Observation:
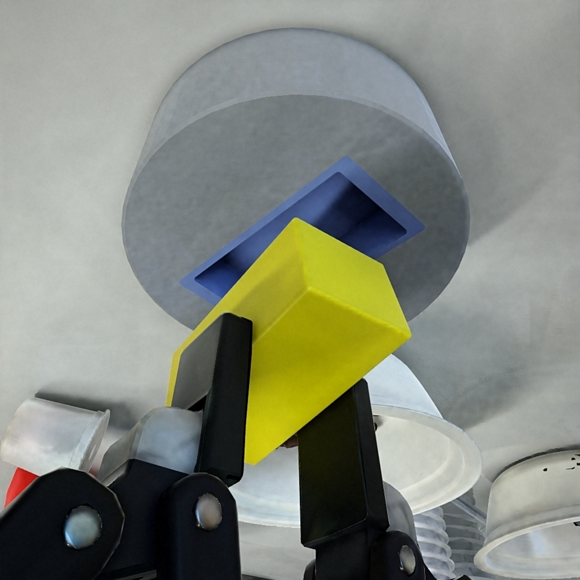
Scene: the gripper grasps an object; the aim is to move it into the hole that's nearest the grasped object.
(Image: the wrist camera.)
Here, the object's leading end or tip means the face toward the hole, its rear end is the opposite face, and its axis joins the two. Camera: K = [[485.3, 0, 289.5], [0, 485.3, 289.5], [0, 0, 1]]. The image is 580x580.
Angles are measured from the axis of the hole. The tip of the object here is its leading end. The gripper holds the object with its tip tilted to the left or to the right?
The tip is tilted to the left.
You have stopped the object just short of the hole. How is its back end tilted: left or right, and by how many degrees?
Right, 4.3°
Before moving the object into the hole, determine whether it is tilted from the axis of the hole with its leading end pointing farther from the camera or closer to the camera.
farther
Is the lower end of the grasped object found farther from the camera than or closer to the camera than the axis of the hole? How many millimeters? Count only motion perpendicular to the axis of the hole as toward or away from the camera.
0 mm
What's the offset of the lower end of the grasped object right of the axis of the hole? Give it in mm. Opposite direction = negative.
-7
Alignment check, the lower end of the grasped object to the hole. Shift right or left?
right
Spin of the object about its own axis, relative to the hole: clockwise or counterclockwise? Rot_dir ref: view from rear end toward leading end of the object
counterclockwise
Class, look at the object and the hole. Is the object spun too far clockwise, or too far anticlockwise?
anticlockwise
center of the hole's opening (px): [295, 256]
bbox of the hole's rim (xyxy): [192, 166, 407, 323]
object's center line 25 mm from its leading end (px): [278, 379]
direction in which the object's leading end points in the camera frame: [-0.09, -0.63, 0.77]
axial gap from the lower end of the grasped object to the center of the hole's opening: 22 mm
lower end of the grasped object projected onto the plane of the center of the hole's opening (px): [273, 257]
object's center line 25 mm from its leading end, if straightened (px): [270, 387]
